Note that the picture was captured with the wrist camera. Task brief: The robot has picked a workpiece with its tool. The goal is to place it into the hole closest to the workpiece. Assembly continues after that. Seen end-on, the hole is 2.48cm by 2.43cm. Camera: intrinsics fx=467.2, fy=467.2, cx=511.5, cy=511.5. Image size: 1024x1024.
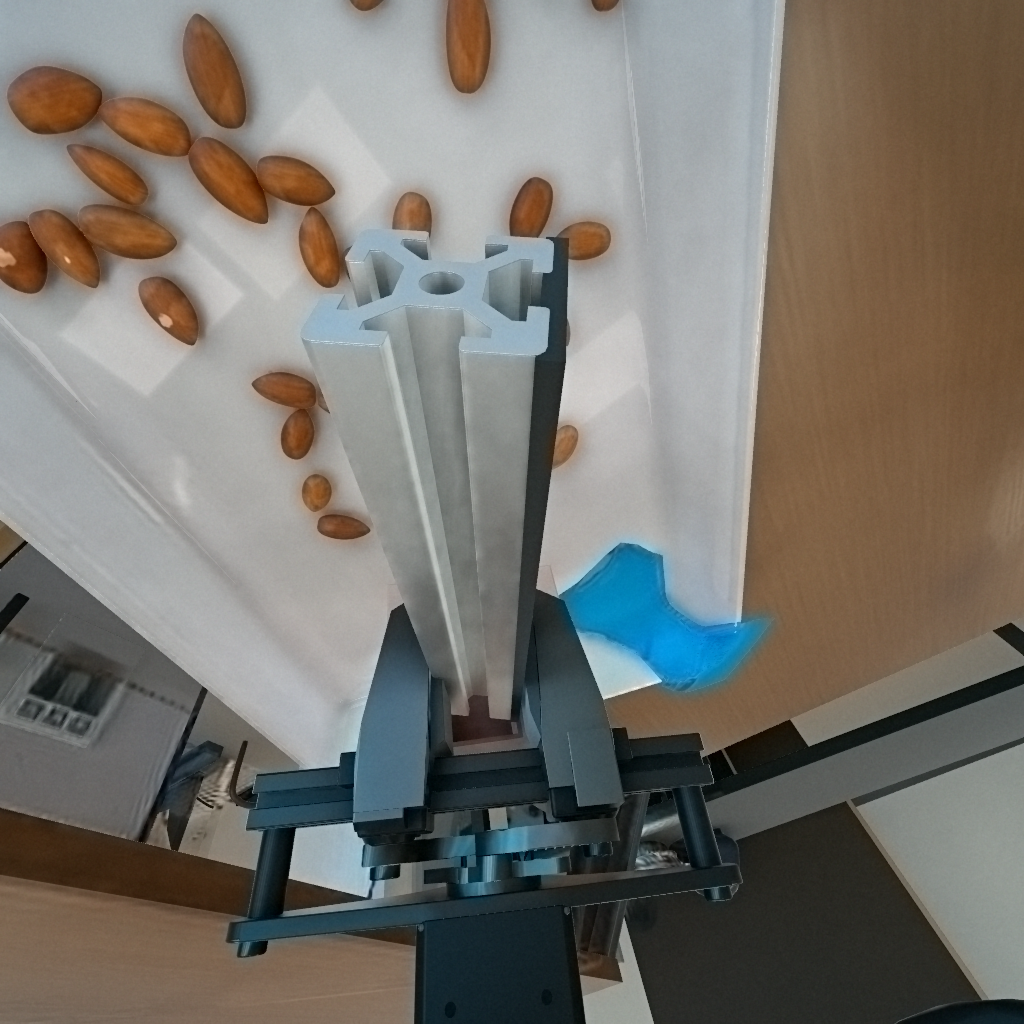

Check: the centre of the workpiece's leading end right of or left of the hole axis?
right
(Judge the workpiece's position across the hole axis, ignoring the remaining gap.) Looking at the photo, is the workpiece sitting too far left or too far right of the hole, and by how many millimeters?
Too far right, 3.9 mm
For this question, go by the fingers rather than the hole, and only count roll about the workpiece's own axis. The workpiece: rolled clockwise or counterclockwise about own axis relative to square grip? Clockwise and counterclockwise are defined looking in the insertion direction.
clockwise
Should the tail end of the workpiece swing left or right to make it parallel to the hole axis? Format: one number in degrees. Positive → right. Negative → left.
1
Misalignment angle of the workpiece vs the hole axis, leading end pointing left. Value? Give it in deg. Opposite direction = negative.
-1
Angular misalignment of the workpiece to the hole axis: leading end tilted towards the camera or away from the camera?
away
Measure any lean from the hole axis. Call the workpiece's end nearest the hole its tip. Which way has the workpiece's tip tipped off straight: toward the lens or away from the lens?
Away from the lens, by 4°.
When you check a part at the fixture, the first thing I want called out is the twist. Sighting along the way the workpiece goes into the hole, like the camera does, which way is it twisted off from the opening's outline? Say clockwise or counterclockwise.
clockwise
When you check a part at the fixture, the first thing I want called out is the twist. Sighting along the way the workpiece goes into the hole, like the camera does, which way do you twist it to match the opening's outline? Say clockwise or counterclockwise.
counterclockwise
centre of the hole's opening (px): (474, 700)
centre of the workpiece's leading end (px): (485, 682)
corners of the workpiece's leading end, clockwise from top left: (455, 645), (523, 651), (518, 722), (444, 715)
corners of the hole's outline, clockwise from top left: (433, 669), (506, 659), (518, 733), (438, 746)
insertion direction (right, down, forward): [-0.03, 0.65, 0.76]
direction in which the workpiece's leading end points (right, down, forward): [-0.02, 0.59, 0.81]
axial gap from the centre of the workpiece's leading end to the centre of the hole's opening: 15.0 mm
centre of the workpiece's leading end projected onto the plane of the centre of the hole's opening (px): (486, 699)
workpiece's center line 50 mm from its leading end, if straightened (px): (482, 596)
